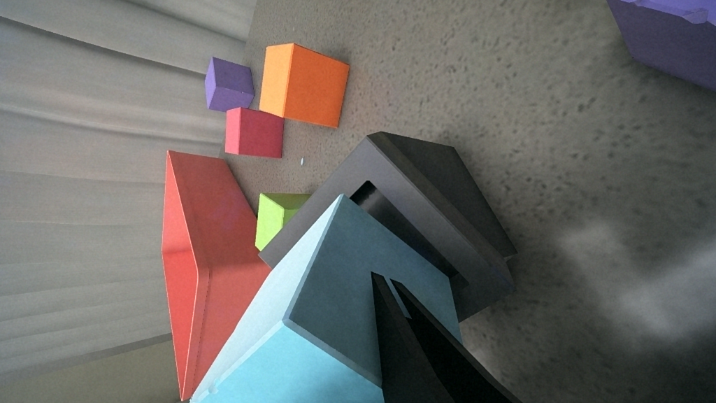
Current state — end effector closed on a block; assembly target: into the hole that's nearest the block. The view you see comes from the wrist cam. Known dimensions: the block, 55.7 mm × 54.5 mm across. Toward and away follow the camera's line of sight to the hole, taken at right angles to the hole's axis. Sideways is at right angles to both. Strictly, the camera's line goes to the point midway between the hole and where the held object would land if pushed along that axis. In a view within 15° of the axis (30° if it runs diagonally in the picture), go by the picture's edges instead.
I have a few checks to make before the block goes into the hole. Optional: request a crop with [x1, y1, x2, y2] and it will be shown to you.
[210, 23, 590, 403]
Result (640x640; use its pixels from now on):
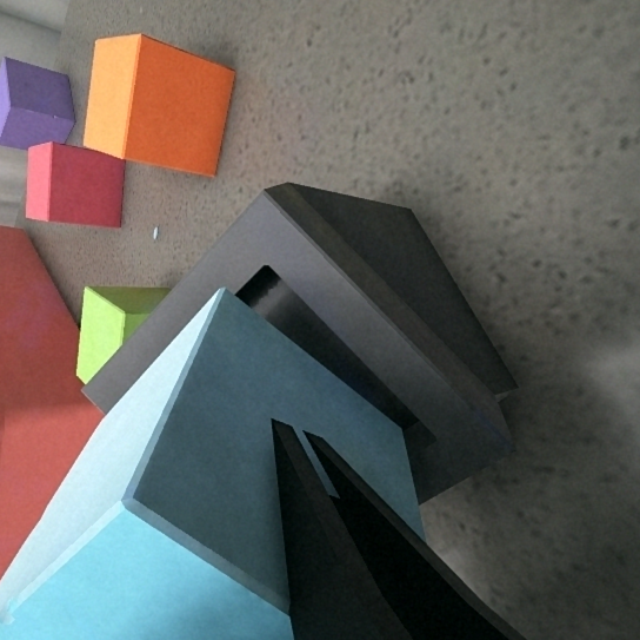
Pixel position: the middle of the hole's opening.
[270, 416]
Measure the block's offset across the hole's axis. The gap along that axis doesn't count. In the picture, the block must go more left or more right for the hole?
More right
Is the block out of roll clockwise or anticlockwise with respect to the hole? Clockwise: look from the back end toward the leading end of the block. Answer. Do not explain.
Anticlockwise
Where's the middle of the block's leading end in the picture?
[244, 424]
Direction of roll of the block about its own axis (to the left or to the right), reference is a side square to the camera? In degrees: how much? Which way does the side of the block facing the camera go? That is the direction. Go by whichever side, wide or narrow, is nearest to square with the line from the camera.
29° right
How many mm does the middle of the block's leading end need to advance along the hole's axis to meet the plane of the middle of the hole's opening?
8 mm
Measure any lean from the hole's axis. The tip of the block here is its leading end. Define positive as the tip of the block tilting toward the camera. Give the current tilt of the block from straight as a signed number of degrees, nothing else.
4
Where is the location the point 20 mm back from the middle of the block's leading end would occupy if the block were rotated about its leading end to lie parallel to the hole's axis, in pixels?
[216, 474]
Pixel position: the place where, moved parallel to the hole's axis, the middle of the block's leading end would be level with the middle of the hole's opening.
[253, 408]
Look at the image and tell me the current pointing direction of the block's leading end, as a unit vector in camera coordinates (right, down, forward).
[0.14, -0.44, 0.89]
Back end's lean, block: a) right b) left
a
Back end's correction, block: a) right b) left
b
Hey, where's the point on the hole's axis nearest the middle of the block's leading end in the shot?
[262, 433]
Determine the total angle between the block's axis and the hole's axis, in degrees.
12
